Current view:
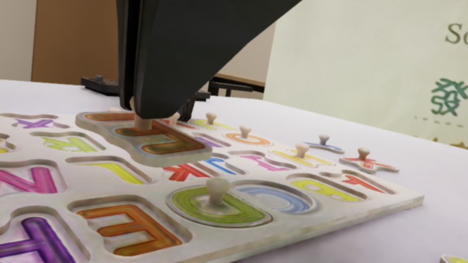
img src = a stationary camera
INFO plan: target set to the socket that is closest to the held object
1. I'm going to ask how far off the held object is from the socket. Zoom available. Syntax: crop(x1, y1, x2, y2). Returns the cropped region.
crop(30, 53, 240, 263)
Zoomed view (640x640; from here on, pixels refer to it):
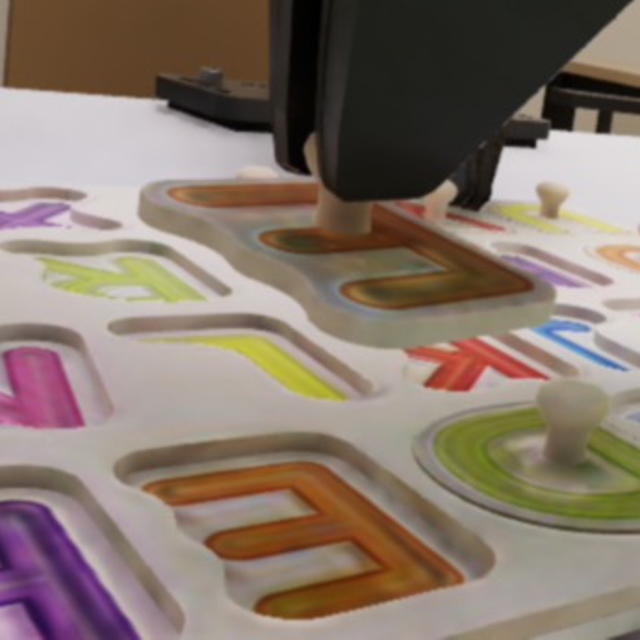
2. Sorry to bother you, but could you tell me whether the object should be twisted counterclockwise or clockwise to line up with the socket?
Clockwise
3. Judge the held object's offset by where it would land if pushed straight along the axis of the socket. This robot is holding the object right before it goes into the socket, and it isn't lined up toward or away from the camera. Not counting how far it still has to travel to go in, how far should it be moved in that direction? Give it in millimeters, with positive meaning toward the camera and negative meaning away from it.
-1.5 mm
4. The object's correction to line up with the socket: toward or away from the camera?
Away
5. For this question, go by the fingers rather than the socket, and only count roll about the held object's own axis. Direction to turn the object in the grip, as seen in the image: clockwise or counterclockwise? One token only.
clockwise
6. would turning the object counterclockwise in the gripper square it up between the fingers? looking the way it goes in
no
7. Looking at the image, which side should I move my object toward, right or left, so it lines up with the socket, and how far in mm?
Left, 1.3 mm
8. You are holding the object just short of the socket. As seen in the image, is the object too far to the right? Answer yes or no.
Yes
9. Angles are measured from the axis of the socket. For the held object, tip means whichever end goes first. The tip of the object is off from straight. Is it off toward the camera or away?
away
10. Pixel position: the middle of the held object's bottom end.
(344, 263)
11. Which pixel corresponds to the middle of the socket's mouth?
(301, 508)
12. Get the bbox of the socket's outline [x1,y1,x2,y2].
[115, 432, 495, 616]
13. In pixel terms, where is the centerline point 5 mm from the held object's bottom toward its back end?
(351, 221)
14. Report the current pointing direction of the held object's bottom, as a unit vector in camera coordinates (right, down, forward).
[-0.23, 0.94, 0.25]
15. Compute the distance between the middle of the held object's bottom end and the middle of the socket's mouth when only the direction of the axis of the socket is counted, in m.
0.0311
